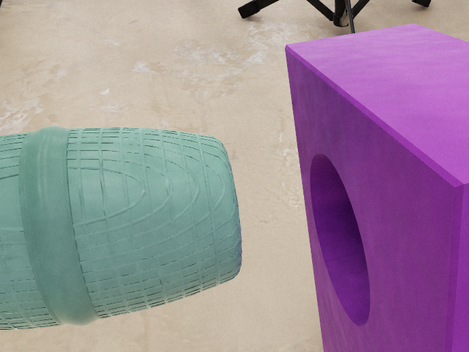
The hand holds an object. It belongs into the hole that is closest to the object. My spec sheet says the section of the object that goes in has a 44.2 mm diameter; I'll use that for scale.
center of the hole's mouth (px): (336, 240)
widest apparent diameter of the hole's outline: 179 px
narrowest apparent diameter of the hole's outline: 42 px
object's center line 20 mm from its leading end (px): (151, 217)
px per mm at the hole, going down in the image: 3.7
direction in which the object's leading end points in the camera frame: [0.95, -0.14, 0.28]
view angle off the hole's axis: 77°
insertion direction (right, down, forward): [0.95, -0.24, 0.21]
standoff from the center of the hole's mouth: 0.0246 m
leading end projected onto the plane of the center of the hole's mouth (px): (325, 186)
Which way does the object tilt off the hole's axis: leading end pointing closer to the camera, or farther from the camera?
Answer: farther
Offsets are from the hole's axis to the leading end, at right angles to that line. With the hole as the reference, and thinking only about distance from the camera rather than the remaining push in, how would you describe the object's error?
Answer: Closer to the camera than the target
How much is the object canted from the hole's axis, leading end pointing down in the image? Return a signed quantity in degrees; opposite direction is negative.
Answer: 6
